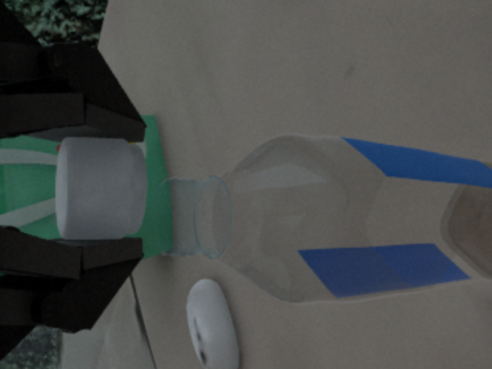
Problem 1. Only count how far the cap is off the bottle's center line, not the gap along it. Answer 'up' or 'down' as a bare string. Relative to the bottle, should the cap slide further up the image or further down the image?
down
